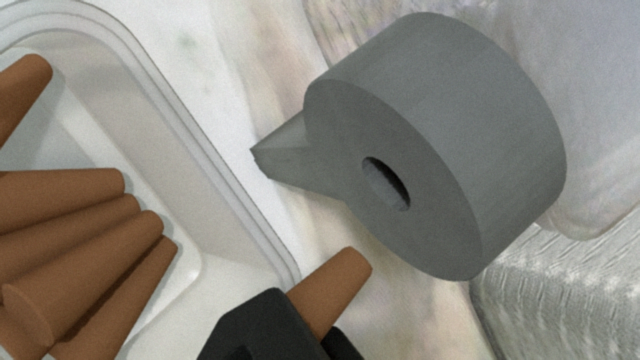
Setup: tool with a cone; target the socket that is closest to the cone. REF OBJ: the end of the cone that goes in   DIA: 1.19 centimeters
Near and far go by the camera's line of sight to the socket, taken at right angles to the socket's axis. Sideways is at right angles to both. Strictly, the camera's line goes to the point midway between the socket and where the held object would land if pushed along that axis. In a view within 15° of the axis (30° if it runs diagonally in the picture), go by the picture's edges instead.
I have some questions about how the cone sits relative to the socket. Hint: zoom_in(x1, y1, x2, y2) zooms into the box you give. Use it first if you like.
zoom_in(250, 120, 480, 350)
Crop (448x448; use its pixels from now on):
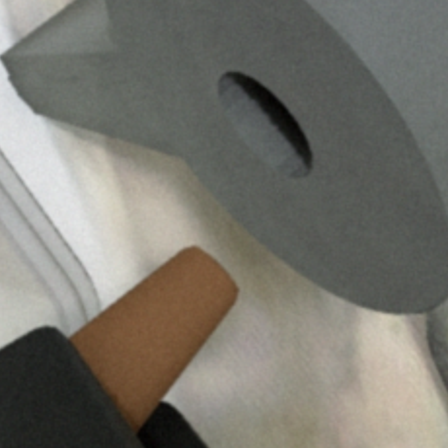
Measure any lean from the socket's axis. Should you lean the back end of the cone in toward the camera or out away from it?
toward
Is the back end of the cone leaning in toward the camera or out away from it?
away
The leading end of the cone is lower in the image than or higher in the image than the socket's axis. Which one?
lower
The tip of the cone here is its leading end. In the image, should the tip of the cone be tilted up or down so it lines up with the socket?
down
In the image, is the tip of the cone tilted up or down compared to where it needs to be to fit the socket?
up
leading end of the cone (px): (218, 266)
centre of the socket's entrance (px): (264, 125)
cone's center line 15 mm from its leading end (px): (117, 368)
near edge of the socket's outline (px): (285, 105)
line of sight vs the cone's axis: 82.6°
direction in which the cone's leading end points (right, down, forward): [0.71, -0.69, 0.16]
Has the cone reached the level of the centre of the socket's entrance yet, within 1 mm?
no
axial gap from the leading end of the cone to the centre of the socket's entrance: 14 mm
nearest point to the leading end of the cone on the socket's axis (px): (170, 203)
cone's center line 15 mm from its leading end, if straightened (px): (112, 357)
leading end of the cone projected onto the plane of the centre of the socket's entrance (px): (310, 186)
